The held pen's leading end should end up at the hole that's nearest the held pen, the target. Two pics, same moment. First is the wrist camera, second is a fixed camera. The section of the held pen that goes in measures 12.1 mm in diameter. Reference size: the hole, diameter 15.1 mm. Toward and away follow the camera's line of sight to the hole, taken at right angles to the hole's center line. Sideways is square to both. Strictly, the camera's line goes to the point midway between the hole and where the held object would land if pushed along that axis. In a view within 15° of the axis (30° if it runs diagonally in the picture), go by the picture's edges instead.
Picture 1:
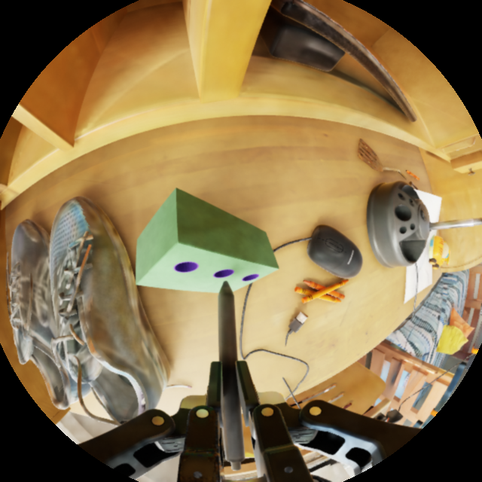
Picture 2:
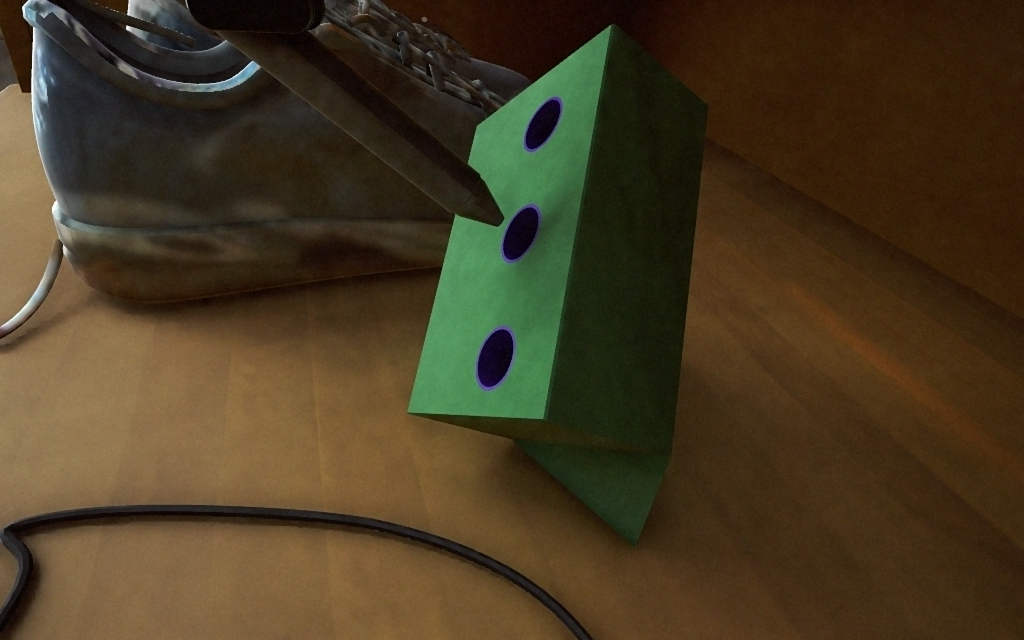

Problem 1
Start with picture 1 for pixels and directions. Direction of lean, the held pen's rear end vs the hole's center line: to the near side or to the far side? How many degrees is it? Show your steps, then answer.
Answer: If it were straight, the held pen would be seen about 72° from end-on
It's seen about 63° from end-on
Its rear end leans 72 - 63 = 9° to the near side, so its leading end points to the far side
=> 9° to the near side

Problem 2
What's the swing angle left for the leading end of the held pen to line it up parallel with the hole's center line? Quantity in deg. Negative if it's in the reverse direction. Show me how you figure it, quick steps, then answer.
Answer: Leading end at (225, 281)
50 mm back along its center line: (227, 347)
If it were straight, that would be at (241, 346)
The difference has a component of 13.5 px left
At about 1.49 px/mm, that's 13.5 / 1.49 = 9.1 mm
Its rear end leans asin(9.1 / 50) = 10° that way, so its leading end points right
=> 10

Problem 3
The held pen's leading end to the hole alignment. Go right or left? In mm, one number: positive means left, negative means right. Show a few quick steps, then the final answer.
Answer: Leading end at (225, 281), hole at (223, 273)
Gap along the axis ≈ 6.5 mm
Pushed straight in, it lands at (223, 273)
Its miss has a component of 0.3 px right
Scale that way ≈ 1.29 px/mm
Offset = 0.3 / 1.29 = 0.2 mm
=> 0.2

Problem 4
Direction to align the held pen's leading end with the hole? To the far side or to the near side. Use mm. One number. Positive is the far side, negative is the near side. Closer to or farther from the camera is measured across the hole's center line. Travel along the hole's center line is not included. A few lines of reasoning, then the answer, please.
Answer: Picture 1: leading end at (225, 281), hole at (223, 273)
Picture 2: leading end at (501, 222), hole at (520, 233)
Let g be the gap along the axis, d the offset away from picture 1's camera, and s the offset to the right in picture 1
s ≈ 0.2 mm
In picture 1 it looks 5.9 mm out along the axis: 0.94 g + 0.35 d = 5.9
In picture 2 it looks -0.3 mm across the axis (down is positive): 0.97 d + 0.23 s = -0.3
Solving: g = 6.4 mm, d = -0.4 mm
=> 0.4

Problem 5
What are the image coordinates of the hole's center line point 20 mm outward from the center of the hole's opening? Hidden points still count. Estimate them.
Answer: (229, 298)

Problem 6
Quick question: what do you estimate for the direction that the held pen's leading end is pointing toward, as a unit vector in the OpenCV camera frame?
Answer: [-0.06, -0.77, 0.63]

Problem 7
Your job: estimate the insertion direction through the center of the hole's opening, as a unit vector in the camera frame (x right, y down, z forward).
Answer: [-0.24, -0.84, 0.49]

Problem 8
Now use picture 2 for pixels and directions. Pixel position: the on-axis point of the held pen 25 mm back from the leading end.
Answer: (424, 160)

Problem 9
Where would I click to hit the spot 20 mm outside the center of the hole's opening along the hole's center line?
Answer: (457, 201)

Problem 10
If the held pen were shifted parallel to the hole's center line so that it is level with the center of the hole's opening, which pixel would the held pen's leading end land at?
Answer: (521, 232)

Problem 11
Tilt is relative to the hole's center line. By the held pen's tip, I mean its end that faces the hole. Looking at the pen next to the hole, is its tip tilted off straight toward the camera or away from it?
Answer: Its tip is tilted off toward the camera.
